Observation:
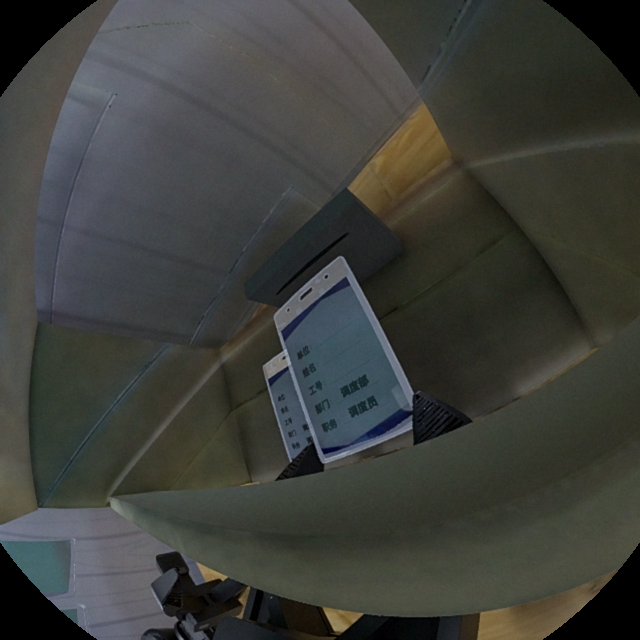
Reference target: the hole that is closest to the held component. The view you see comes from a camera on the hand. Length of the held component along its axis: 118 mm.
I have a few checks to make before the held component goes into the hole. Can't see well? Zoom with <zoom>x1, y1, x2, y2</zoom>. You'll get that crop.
<zoom>110, 180, 470, 540</zoom>
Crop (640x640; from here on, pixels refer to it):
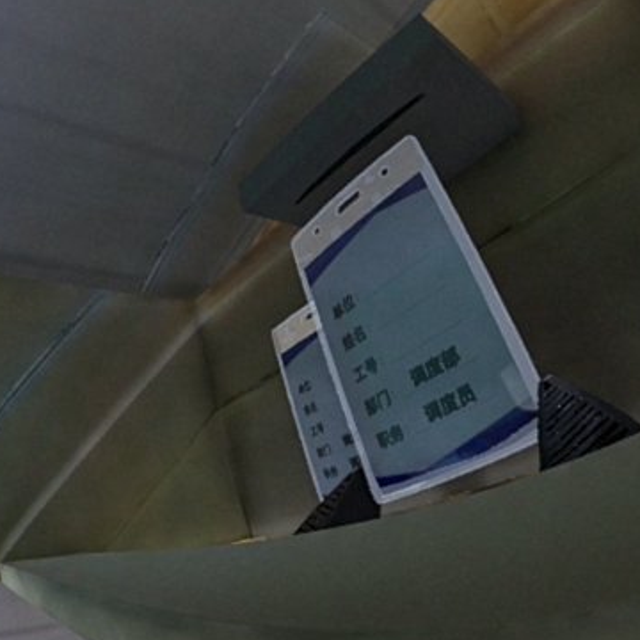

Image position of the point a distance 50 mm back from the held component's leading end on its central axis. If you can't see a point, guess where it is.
x=386, y=295

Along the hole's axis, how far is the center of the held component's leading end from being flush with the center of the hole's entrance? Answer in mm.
10 mm

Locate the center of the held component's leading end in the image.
x=344, y=190

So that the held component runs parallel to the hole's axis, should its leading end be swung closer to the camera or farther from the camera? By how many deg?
closer, 3°

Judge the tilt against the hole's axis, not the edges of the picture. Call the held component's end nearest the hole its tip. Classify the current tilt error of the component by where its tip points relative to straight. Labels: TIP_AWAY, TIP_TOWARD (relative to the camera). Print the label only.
TIP_AWAY

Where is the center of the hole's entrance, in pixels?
x=352, y=151

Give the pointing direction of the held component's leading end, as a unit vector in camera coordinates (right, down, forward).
[-0.33, -0.81, 0.48]

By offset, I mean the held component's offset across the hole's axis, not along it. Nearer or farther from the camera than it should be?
farther

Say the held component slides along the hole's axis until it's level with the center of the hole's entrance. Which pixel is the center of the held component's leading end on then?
x=337, y=171
